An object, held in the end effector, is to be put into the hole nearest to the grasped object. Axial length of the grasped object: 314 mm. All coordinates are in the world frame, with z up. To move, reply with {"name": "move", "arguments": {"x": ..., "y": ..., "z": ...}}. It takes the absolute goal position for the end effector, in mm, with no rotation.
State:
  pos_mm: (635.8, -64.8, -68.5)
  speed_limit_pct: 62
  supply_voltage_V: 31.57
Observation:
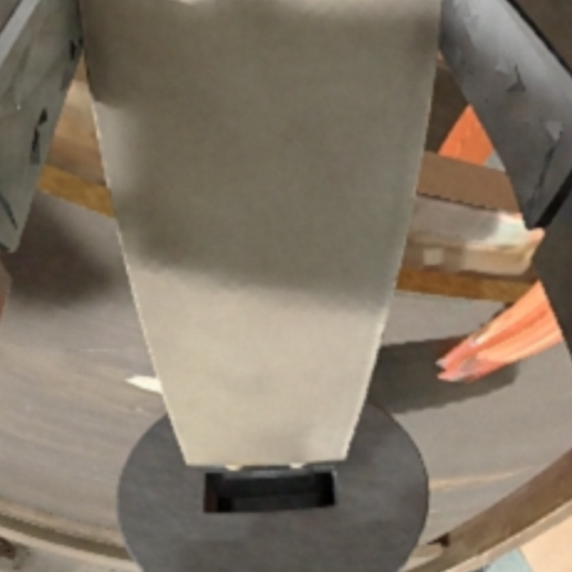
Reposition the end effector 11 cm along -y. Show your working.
Now at (635.8, -64.8, -68.5)
Move by (0.0, -110.0, 0.0)
x: 635.8 + 0.0 = 635.8
y: -64.8 - 110.0 = -174.8
z: -68.5 + 0.0 = -68.5
Final answer: {"name": "move", "arguments": {"x": 635.8, "y": -174.8, "z": -68.5}}
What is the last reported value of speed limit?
62%
